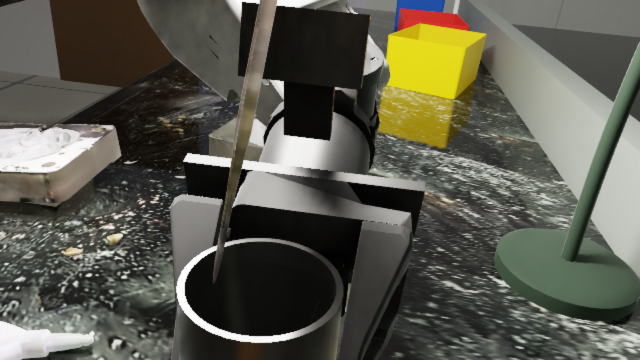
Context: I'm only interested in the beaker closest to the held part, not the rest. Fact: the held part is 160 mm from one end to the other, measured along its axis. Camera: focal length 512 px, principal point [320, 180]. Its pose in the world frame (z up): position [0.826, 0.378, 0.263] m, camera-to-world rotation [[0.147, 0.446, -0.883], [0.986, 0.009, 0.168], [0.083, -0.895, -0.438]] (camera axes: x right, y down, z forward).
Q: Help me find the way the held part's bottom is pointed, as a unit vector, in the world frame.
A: [0.29, -0.17, -0.94]
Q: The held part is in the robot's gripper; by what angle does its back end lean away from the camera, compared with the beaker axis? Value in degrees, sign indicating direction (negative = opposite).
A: 17.2
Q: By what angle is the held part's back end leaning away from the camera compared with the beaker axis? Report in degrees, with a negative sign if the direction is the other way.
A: 17.2
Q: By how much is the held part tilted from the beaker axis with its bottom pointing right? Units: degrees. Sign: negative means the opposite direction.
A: -9.6
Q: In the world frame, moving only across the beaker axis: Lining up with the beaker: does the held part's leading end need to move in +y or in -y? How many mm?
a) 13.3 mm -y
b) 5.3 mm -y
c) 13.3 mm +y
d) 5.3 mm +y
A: c
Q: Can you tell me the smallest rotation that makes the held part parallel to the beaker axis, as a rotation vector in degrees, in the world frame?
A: [10, 17, 0]
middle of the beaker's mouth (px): [261, 282]
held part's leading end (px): [213, 284]
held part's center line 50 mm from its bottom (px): [247, 103]
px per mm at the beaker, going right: 3.6
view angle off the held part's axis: 69.3°
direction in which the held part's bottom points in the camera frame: [-0.20, 0.97, 0.13]
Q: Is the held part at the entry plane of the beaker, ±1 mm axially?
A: yes
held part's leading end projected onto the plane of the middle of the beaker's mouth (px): [213, 285]
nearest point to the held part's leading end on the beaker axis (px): [261, 281]
